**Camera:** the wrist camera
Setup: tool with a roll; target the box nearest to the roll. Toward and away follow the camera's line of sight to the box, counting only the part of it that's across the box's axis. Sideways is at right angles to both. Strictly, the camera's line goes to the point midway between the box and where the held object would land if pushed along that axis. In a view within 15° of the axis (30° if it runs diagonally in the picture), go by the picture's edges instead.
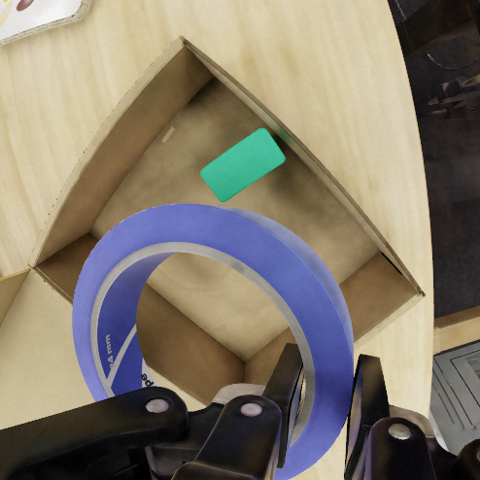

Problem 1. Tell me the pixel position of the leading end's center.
[216, 344]

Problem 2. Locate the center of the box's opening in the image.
[207, 274]

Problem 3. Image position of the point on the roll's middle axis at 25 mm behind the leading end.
[186, 374]

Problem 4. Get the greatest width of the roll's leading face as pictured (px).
258 px

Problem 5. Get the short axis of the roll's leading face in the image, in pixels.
223 px

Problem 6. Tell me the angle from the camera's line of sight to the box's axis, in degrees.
26°

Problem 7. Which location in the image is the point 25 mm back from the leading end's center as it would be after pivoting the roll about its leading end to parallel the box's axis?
[205, 390]

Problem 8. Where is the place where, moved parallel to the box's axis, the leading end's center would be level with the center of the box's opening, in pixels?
[229, 296]

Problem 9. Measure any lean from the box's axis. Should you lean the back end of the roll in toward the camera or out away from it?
away

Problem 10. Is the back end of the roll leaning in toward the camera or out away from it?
toward

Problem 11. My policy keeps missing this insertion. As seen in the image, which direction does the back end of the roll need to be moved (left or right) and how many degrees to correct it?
Right, 17 degrees

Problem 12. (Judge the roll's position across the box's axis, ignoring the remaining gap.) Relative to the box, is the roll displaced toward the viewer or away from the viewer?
Away from the viewer

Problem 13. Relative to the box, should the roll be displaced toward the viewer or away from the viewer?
Toward the viewer
